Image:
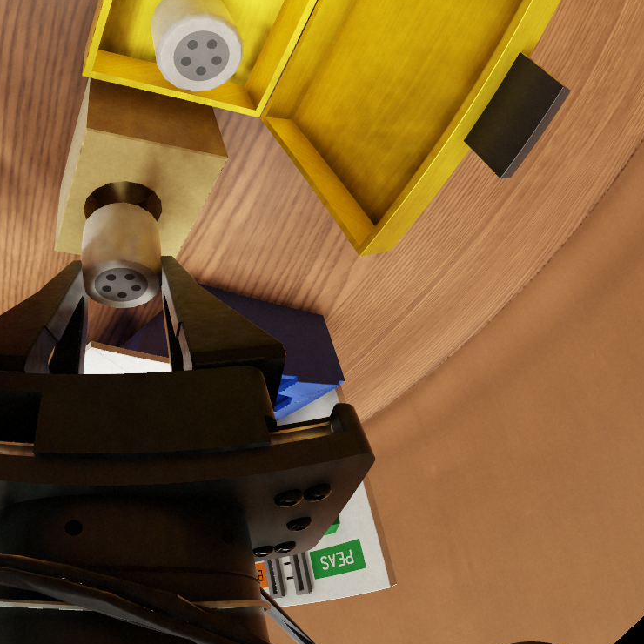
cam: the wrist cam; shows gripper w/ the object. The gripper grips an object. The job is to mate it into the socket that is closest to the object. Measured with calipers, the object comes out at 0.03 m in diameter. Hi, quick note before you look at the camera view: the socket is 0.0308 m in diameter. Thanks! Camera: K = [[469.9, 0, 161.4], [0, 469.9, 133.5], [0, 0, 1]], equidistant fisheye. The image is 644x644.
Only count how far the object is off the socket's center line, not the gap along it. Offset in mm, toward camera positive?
-7.2 mm
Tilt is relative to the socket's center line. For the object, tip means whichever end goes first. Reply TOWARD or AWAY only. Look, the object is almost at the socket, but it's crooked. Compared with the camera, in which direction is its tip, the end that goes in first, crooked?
AWAY
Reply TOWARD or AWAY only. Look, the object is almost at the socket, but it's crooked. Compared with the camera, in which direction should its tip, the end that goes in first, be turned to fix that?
TOWARD
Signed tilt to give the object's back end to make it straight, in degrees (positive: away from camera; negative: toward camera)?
+4°
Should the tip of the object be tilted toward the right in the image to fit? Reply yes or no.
no
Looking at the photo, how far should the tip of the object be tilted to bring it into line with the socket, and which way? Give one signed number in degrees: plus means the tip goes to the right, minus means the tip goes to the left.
-2°
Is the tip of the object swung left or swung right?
It's swung right.
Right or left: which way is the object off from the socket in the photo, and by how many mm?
Left, 0.8 mm
